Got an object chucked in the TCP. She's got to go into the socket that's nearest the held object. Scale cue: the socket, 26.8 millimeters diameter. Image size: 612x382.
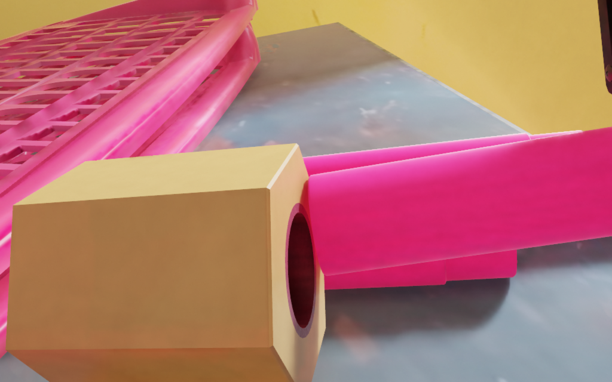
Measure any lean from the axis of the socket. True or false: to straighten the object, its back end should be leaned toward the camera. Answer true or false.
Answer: true

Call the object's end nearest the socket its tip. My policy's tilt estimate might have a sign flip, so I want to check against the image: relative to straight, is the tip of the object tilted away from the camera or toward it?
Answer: The tip is tilted toward the camera.

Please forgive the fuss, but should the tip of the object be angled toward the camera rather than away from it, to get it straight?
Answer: No

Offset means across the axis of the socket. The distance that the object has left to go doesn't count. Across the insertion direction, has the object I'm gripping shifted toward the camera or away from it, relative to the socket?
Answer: It has shifted away from the camera.

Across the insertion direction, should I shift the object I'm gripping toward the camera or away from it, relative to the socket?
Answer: I should shift it toward the camera.

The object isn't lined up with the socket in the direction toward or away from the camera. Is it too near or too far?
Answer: Too far

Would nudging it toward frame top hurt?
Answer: Yes

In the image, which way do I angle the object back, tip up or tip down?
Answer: Tip up

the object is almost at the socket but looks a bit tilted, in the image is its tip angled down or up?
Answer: its tip is angled down.
